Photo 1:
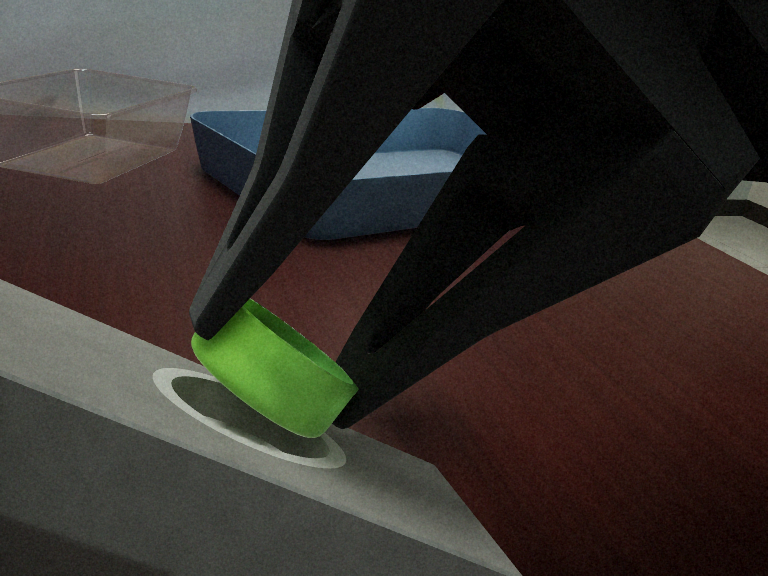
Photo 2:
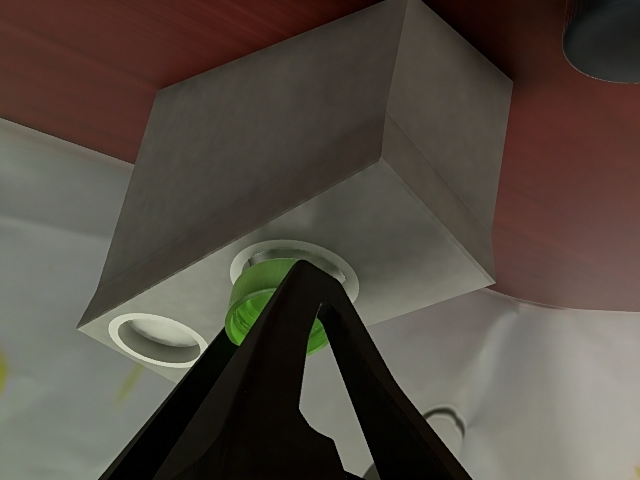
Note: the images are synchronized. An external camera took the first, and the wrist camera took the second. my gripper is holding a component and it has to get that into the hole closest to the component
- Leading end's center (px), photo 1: (254, 390)
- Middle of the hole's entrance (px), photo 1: (252, 415)
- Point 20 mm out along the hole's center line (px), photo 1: (299, 320)
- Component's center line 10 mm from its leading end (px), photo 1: (286, 349)
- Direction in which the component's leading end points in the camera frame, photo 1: [-0.61, 0.79, -0.03]
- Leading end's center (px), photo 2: (283, 293)
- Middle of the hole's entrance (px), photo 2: (293, 283)
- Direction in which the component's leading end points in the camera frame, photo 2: [-0.02, -0.65, 0.76]
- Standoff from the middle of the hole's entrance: 4.0 mm
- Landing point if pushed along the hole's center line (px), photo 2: (286, 282)
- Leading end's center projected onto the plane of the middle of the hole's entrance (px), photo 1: (244, 410)
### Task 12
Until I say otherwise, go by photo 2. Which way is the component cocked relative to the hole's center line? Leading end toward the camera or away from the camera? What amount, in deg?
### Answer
Away, 9 degrees
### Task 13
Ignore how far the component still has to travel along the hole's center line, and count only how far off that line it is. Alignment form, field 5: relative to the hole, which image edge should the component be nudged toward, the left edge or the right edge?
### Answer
Right edge
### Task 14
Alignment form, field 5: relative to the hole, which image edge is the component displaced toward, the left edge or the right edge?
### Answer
Left edge
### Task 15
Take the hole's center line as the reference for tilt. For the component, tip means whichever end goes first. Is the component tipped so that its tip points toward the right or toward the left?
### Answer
Its tip points toward the left.
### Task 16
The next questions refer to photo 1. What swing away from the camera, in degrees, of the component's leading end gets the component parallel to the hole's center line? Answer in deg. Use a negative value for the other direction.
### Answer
1
